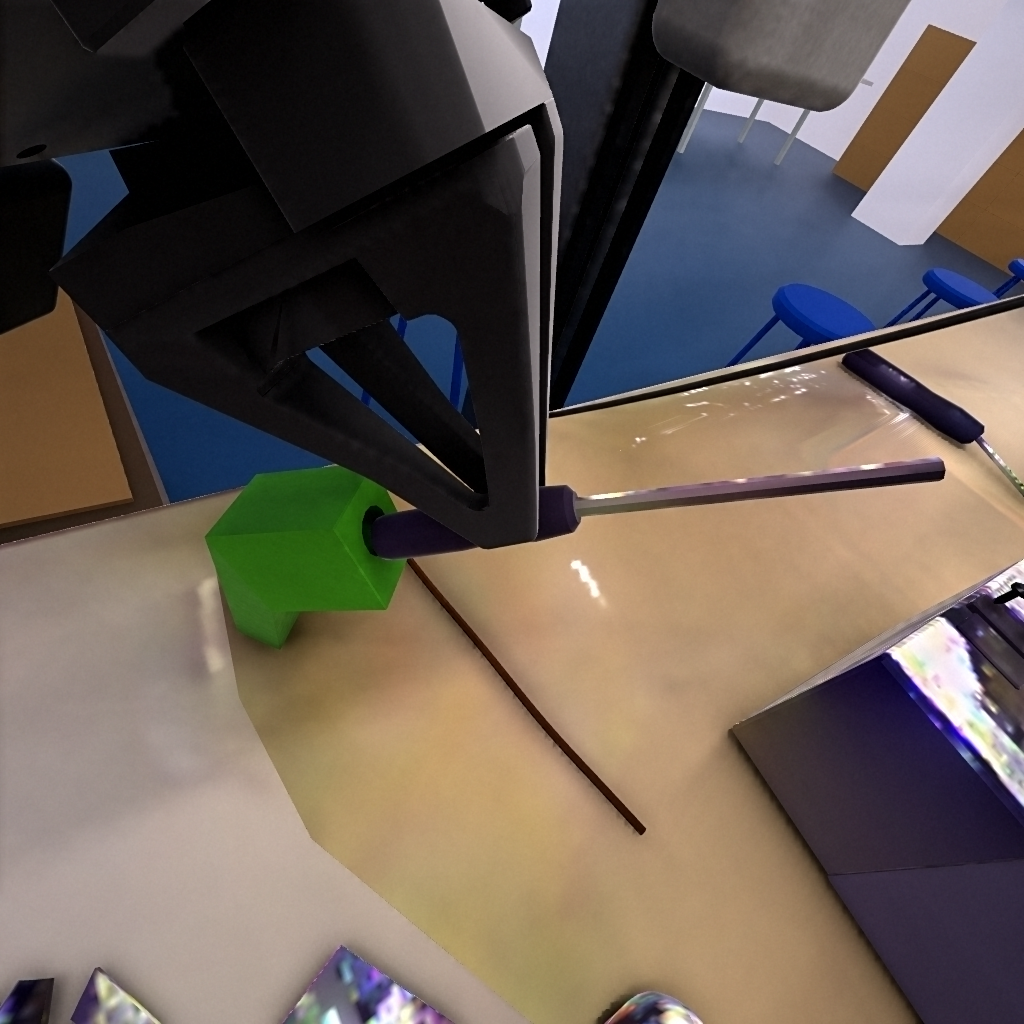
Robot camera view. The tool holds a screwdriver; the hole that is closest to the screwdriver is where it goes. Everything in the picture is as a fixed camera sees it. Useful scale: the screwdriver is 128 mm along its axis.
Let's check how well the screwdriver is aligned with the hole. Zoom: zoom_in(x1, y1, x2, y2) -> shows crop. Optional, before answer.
zoom_in(340, 490, 480, 630)
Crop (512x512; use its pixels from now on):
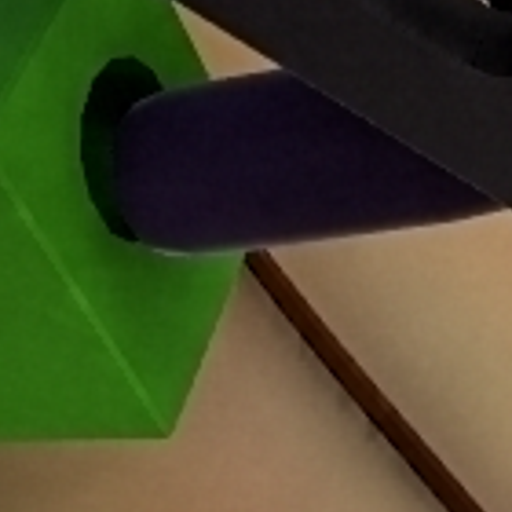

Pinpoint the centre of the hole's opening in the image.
(132, 149)

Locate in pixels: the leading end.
(145, 177)

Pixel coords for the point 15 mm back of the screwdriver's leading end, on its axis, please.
(320, 153)

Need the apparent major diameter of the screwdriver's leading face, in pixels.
155

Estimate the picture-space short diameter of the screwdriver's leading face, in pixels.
89

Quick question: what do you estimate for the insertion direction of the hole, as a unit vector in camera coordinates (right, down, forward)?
[-0.96, 0.07, 0.27]

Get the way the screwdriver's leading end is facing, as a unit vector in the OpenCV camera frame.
[-0.94, 0.14, 0.32]

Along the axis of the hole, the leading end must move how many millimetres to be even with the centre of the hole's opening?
2.2 mm

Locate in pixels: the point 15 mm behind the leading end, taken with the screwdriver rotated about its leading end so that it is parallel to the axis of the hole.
(326, 167)

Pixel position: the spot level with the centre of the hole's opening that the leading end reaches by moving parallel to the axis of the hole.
(119, 179)

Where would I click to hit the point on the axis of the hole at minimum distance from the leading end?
(158, 147)

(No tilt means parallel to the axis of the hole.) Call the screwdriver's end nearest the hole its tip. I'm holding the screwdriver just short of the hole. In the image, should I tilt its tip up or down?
Up

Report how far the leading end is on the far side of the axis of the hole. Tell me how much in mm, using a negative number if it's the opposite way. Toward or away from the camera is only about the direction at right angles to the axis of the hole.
-2.1

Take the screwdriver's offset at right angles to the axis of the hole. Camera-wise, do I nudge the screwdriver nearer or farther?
farther

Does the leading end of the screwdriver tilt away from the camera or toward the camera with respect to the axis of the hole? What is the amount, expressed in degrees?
3° away

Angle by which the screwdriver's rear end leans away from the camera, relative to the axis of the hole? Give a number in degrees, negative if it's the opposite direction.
-3

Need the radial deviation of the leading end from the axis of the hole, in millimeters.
3.1
